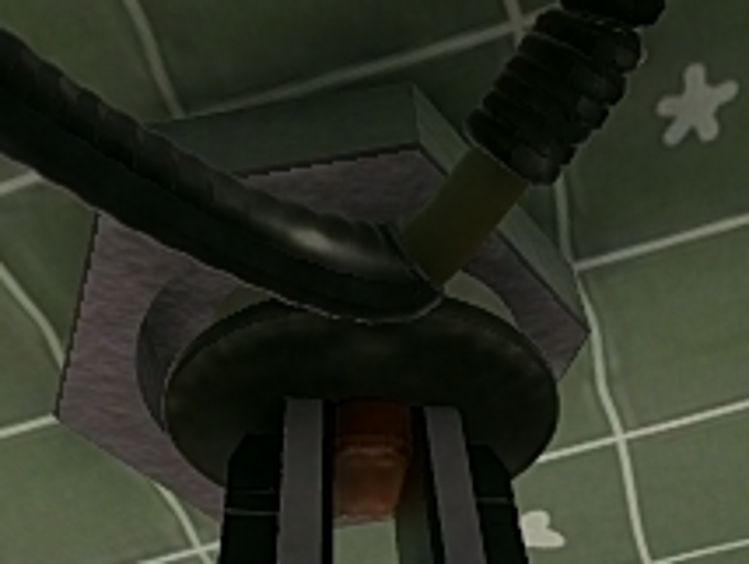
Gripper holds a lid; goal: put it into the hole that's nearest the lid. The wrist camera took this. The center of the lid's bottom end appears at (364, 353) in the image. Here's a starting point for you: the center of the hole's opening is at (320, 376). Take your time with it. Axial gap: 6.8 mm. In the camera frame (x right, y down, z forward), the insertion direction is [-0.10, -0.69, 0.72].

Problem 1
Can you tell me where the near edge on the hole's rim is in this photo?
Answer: (314, 225)
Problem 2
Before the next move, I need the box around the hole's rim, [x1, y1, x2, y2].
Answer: [136, 225, 497, 496]
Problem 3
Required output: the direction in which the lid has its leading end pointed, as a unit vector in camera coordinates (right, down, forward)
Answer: [-0.06, -0.84, 0.55]
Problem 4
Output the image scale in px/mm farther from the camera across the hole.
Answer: 4.4
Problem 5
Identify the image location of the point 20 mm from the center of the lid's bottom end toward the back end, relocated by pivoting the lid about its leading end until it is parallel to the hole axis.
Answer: (368, 444)
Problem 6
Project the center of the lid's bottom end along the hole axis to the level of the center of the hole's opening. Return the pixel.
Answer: (363, 326)
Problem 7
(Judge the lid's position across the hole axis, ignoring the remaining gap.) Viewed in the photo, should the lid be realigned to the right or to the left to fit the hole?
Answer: Left
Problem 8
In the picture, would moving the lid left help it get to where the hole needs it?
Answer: Yes
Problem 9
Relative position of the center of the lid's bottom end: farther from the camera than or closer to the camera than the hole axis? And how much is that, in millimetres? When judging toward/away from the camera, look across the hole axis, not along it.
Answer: Closer, 10.8 mm
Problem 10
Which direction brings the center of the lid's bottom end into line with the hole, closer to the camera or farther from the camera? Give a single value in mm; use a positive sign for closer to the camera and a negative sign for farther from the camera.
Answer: -10.8
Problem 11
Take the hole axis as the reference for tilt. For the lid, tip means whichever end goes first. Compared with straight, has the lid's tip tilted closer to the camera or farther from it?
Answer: Closer to the camera.
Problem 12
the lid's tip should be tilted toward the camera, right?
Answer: no
